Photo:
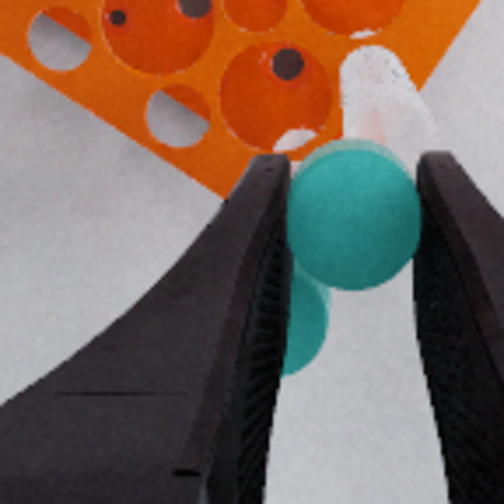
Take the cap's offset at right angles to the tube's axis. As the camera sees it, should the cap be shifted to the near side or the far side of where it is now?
the near side

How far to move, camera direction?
5.3 mm toward the camera.

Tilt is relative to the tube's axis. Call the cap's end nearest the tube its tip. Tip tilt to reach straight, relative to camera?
9° toward the camera.

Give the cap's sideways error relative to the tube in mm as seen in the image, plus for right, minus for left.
-8.1 mm
